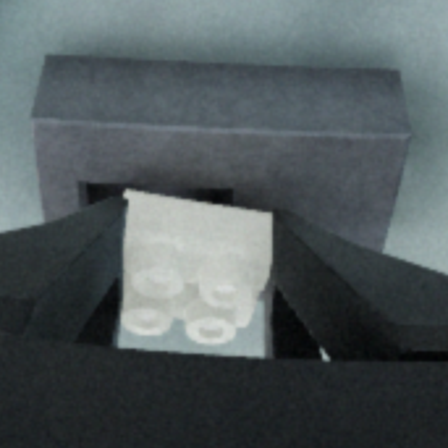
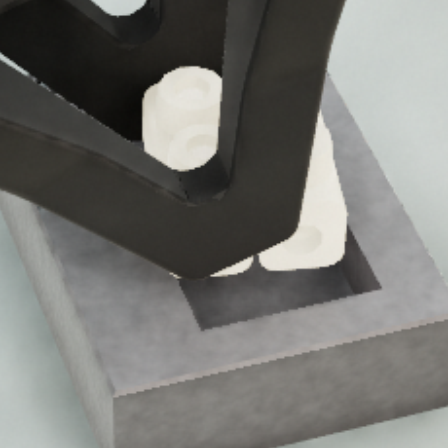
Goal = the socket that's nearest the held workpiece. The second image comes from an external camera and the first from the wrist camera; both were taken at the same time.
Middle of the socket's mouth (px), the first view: (156, 231)
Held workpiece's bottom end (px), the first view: (188, 236)
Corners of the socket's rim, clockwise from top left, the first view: (77, 181), (236, 189), (229, 275), (84, 267)
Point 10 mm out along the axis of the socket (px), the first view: (153, 278)
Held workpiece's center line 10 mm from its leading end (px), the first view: (186, 285)
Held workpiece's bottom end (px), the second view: (240, 204)
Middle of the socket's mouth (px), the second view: (256, 239)
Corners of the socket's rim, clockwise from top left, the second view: (136, 191), (309, 152), (382, 288), (201, 330)
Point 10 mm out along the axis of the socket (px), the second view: (258, 177)
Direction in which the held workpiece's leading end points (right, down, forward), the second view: [0.03, 0.70, 0.71]
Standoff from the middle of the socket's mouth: 1 mm
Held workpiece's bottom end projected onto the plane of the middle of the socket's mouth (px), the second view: (240, 210)
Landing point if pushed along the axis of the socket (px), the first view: (188, 231)
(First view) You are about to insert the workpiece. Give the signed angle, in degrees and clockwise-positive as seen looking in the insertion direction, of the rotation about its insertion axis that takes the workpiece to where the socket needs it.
-10°
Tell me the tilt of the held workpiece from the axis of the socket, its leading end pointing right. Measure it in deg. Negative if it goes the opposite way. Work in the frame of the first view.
0
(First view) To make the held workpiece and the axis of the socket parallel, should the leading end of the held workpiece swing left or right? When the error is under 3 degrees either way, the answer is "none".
none
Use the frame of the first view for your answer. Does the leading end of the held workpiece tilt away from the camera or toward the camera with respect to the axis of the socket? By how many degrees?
1 degree toward
